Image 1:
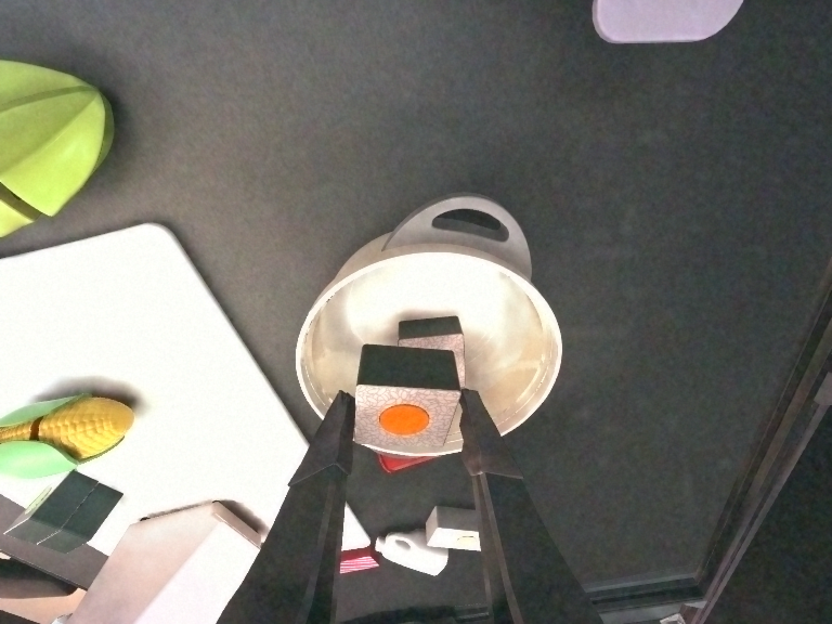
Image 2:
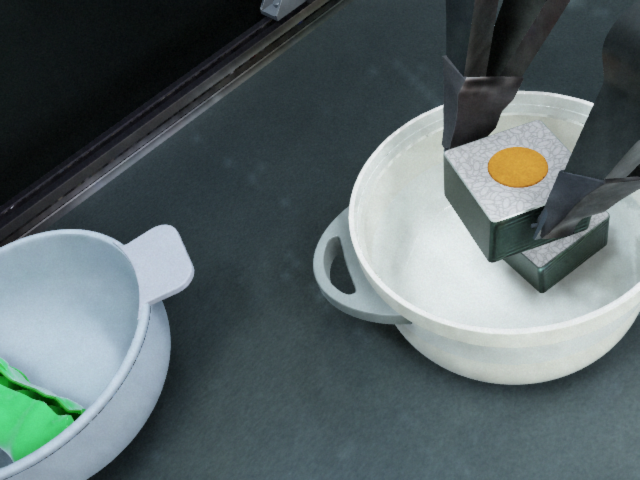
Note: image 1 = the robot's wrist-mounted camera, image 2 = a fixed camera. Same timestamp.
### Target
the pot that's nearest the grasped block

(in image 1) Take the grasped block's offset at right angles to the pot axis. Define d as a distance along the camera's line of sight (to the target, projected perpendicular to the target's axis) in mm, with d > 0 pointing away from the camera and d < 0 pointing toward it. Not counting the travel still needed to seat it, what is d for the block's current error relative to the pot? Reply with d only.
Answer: -3.8

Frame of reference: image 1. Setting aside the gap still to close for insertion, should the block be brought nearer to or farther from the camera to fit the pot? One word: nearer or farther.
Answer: farther

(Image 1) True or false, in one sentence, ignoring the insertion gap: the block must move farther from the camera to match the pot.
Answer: True, it must move farther from the camera.

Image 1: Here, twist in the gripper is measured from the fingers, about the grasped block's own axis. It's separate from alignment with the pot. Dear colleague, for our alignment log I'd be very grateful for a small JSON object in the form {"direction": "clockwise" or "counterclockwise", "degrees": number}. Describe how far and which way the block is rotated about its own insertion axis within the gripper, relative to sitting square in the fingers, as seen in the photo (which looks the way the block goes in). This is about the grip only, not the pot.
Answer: {"direction": "clockwise", "degrees": 8}

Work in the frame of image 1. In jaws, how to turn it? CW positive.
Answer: -8°

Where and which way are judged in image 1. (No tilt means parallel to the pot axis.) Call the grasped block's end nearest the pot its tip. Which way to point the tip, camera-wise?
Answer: Away from the camera.

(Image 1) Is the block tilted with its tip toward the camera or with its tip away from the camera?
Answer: It's tilted 6° with its tip toward the camera.

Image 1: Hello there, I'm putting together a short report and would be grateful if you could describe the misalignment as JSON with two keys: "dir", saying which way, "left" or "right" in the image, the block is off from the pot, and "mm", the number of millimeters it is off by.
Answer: {"dir": "left", "mm": 11.1}

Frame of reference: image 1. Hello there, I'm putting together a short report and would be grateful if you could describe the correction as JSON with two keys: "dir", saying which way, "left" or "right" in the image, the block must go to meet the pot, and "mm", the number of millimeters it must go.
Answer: {"dir": "right", "mm": 11.1}

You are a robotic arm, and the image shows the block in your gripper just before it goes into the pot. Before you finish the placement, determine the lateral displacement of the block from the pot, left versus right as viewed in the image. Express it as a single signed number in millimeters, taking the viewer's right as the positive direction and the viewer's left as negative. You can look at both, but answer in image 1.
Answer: -11.1 mm
